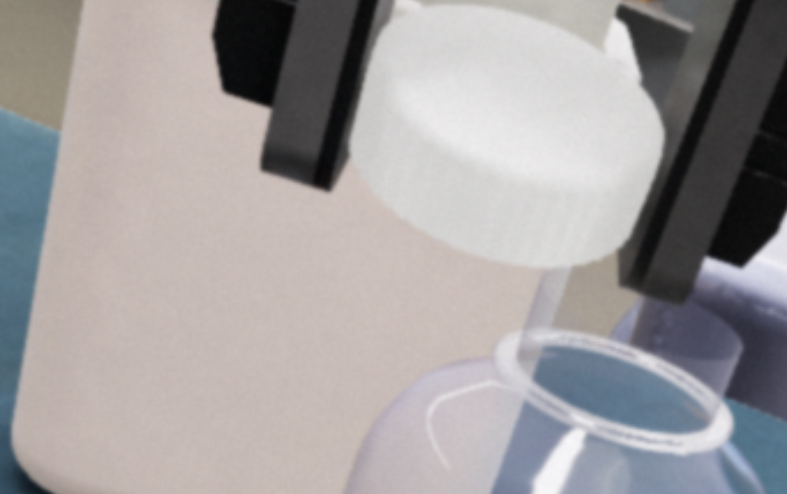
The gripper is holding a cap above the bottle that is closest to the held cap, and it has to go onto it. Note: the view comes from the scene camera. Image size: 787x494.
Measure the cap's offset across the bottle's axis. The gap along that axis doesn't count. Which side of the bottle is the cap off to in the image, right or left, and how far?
Left, 20.3 mm
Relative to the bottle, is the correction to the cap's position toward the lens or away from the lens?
Away from the lens
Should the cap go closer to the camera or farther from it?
Farther
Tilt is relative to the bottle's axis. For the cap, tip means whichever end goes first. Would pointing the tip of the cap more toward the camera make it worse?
No
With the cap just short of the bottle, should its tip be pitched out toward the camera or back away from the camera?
Out toward the camera
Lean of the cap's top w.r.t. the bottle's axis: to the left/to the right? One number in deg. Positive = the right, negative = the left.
2
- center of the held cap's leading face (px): (498, 170)
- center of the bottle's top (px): (617, 383)
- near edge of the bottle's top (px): (609, 430)
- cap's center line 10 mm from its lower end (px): (523, 95)
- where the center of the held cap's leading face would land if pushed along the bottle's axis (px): (440, 355)
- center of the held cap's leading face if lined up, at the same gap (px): (678, 214)
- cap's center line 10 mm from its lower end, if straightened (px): (525, 82)
